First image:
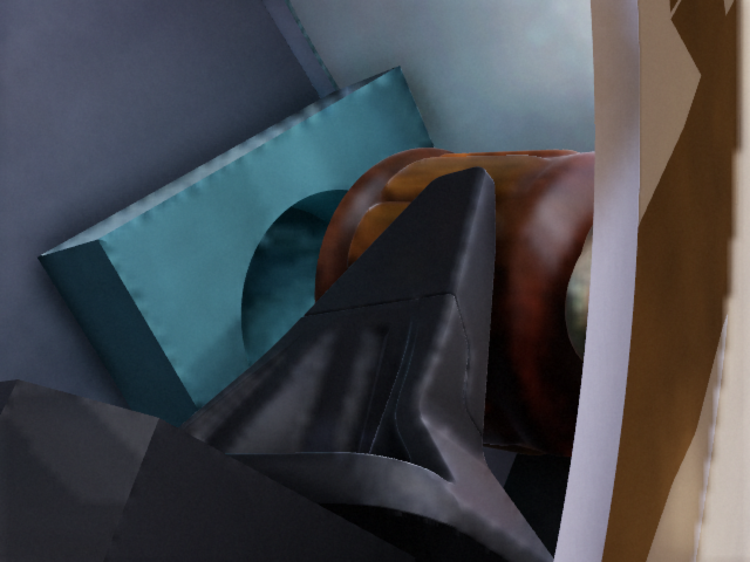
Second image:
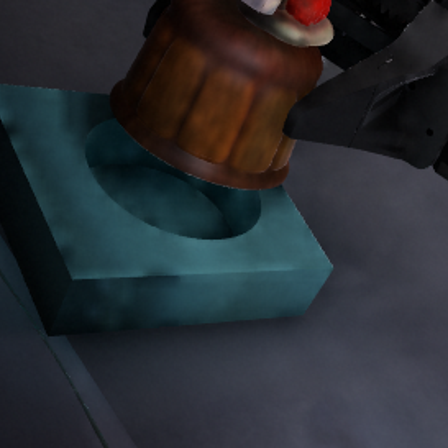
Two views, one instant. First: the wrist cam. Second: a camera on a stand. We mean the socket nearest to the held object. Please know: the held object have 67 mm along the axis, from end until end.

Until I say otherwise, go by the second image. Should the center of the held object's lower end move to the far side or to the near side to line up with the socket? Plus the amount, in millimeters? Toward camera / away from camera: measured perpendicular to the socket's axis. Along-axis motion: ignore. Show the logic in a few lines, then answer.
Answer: The second image: leading end at [199, 137], socket at [176, 175]
The first image: leading end at [421, 292], socket at [355, 322]
Let g be the gap along the axis, d the offset away from the second image's camera, and s the offset to the right in the second image
s ≈ 1.5 mm
In the second image it looks 15.2 mm out along the axis: 0.82 g + 0.58 d = 15.2
In the first image it looks -5.1 mm across the axis (down is positive): 0.98 d - 0.17 s = -5.1
Solving: g = 22.0 mm, d = -4.9 mm
Answer: 4.9 mm to the far side
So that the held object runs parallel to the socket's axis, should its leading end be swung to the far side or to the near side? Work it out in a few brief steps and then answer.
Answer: Leading end at [199, 137]
50 mm back along its center line: [259, 7]
If it were straight, that would be at [258, 16]
The difference has a component of 9.6 px to the far side
At about 1.34 px/mm, that's 9.6 / 1.34 = 7.2 mm
Its rear end leans asin(7.2 / 50) = 8° that way, so its leading end points to the near side
Answer: far side
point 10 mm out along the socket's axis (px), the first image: [385, 319]
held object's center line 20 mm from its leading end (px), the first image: [496, 298]
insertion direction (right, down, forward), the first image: [-0.72, 0.10, 0.69]
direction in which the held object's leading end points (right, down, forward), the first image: [-0.71, -0.04, 0.70]
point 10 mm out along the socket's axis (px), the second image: [186, 155]
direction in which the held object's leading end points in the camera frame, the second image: [-0.47, 0.75, 0.46]
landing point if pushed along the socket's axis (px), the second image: [176, 184]
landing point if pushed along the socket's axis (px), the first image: [351, 301]
